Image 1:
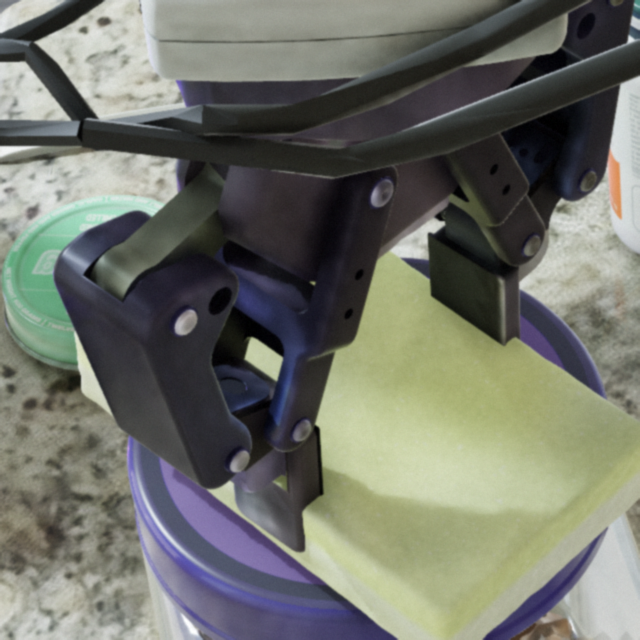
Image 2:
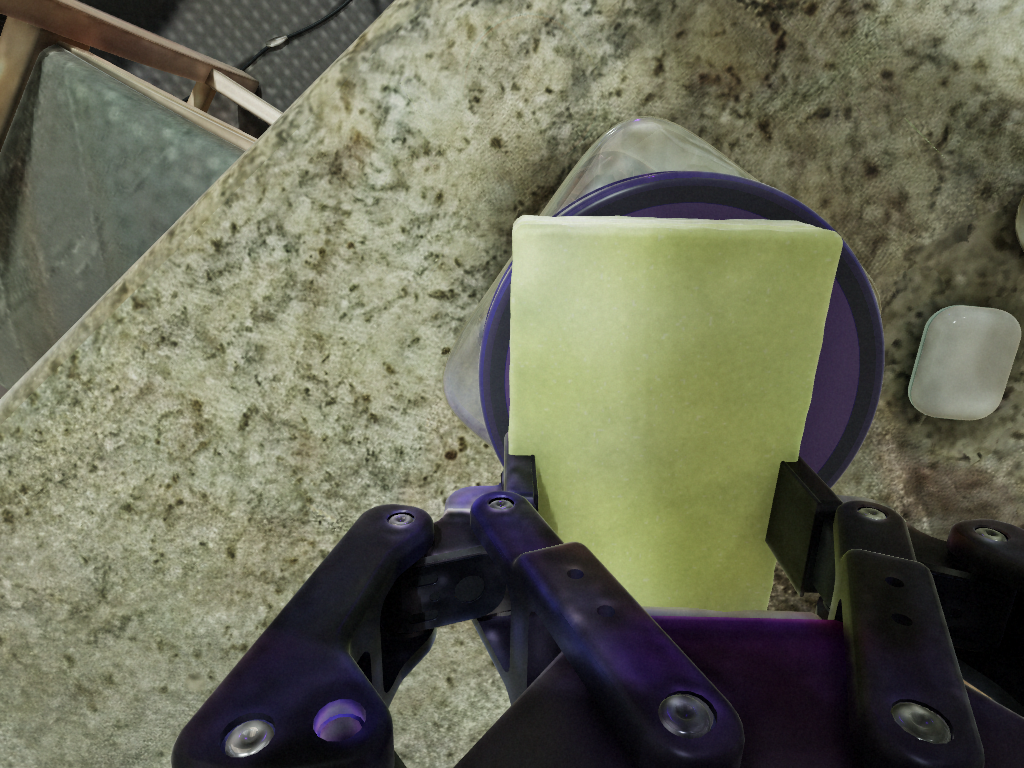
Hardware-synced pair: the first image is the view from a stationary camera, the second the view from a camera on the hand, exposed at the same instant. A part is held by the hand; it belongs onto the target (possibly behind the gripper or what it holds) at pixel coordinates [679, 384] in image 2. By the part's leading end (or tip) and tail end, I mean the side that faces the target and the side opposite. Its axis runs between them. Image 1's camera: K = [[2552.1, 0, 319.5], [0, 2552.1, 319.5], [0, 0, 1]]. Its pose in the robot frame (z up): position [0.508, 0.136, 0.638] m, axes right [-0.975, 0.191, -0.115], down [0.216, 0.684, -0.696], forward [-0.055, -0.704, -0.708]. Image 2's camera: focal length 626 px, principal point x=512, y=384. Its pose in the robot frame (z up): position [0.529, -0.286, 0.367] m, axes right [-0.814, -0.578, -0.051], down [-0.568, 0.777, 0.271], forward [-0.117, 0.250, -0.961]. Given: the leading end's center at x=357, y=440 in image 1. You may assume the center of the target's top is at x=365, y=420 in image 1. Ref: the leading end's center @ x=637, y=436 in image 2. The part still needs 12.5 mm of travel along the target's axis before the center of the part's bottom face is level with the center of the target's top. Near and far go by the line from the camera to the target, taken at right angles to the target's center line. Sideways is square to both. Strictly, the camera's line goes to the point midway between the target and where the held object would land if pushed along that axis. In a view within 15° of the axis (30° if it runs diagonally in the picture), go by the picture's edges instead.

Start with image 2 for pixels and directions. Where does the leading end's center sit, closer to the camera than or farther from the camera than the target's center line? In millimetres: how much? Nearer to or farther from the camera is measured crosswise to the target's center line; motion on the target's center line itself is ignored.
3 mm farther

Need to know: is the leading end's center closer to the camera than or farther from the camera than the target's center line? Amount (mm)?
3 mm farther

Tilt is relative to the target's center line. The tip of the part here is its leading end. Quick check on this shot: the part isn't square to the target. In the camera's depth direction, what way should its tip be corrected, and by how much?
Away from the camera, 5.7°

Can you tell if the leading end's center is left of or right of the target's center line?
Left

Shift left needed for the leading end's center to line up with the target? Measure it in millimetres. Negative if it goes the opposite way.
-17

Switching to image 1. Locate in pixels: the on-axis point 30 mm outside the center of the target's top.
x=351, y=332

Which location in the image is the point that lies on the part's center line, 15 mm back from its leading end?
x=357, y=397

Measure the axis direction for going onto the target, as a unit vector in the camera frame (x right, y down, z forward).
[0.11, 0.70, 0.71]

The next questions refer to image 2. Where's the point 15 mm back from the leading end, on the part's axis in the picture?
x=647, y=463

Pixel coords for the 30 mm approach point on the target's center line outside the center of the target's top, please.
x=705, y=418

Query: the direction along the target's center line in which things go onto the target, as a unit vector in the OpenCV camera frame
[0.05, -0.27, 0.96]

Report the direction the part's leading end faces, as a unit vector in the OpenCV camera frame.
[0.02, -0.37, 0.93]

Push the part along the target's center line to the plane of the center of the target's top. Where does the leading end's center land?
x=631, y=421

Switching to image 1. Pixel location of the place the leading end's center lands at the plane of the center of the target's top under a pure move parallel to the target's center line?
x=363, y=475

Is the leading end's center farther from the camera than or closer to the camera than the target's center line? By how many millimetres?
17 mm closer

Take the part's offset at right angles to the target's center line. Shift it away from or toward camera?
Away
